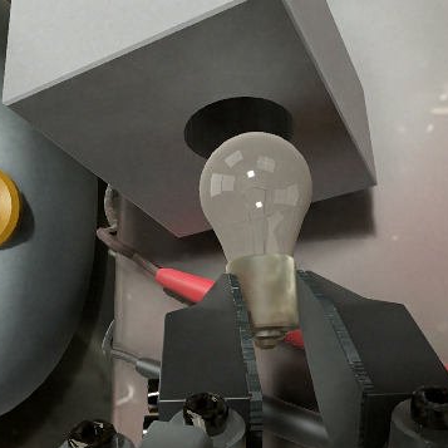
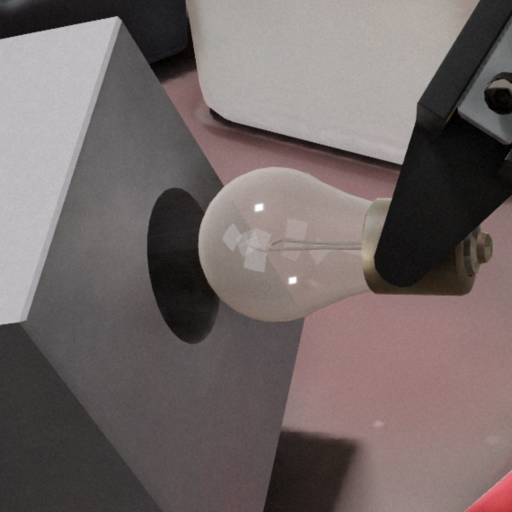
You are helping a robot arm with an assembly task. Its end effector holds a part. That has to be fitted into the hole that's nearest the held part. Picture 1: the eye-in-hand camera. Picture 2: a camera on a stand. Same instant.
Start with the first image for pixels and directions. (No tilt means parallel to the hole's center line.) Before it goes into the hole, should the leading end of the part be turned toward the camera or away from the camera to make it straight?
away

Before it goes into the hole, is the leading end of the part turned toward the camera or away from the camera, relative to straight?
toward

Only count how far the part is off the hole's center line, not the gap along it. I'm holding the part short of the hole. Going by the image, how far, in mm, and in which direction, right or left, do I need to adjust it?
3 mm, left

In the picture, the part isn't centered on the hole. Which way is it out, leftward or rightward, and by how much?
Rightward, 3 mm

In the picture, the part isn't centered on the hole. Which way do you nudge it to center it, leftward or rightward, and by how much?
Leftward, 3 mm

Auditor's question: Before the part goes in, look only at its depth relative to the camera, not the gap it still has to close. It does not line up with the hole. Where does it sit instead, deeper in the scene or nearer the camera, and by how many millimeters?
Nearer the camera, 2 mm

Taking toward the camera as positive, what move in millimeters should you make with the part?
-2 mm
